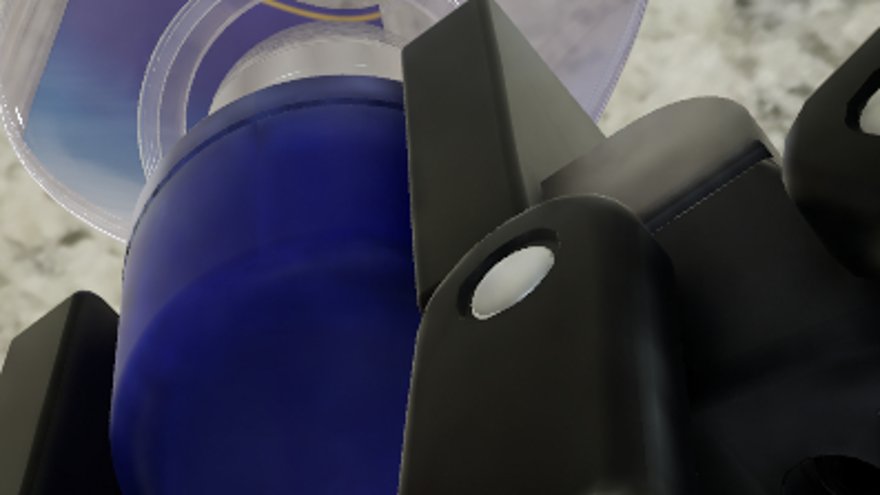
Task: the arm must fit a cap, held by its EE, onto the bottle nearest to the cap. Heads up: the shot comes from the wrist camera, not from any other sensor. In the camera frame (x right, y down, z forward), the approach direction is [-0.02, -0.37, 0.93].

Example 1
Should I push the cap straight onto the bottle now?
No. Swing the cap's tail end 6° toward the camera, pivoting on its leading end. Then push it straight on.

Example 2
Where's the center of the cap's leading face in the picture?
(339, 266)

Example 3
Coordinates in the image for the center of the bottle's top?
(341, 221)

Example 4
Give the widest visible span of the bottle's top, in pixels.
335

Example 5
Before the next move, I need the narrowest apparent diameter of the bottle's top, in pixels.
306

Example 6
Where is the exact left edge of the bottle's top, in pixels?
(172, 235)

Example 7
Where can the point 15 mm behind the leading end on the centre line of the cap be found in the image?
(348, 386)

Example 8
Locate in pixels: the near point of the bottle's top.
(327, 61)

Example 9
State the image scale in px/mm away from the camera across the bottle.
12.2

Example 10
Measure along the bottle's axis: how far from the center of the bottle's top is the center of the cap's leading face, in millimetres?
7 mm

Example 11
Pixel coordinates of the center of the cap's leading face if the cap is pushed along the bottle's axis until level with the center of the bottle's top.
(336, 224)

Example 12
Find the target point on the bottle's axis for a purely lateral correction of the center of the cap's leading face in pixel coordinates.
(345, 262)

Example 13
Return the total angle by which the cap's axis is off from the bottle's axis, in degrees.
6
